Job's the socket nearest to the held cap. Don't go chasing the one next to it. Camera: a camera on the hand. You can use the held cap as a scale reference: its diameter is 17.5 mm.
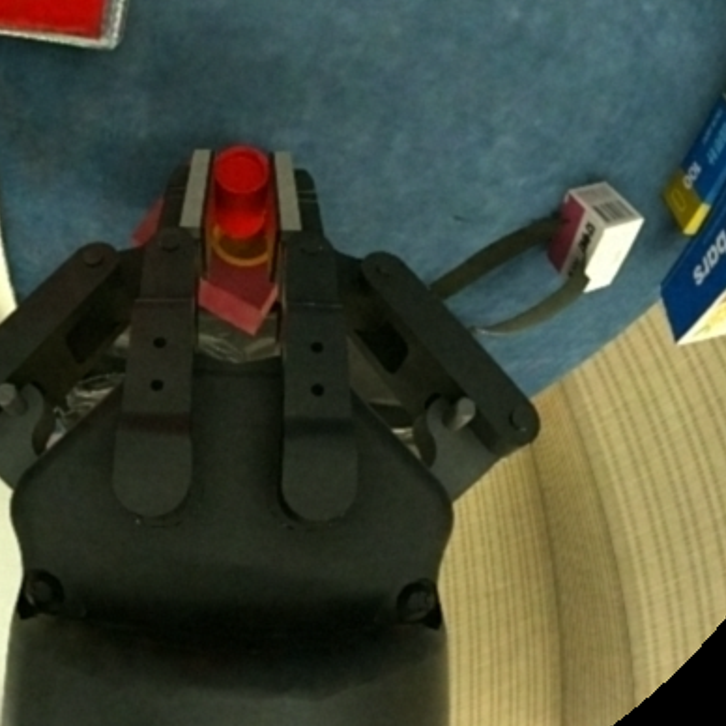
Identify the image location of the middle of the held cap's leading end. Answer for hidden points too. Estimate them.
(239, 216)
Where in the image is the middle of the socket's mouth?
(245, 232)
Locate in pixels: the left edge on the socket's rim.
(215, 229)
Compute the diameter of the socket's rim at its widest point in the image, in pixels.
60 px
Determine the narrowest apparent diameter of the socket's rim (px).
54 px
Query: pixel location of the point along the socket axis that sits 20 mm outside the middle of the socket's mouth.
(247, 206)
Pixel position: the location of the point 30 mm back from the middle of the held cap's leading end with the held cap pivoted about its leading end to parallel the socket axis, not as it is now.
(242, 171)
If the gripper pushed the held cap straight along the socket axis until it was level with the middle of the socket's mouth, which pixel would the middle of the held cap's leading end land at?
(239, 224)
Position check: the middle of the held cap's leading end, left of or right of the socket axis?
left
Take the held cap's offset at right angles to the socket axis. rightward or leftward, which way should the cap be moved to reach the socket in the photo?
rightward
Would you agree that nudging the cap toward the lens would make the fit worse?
No
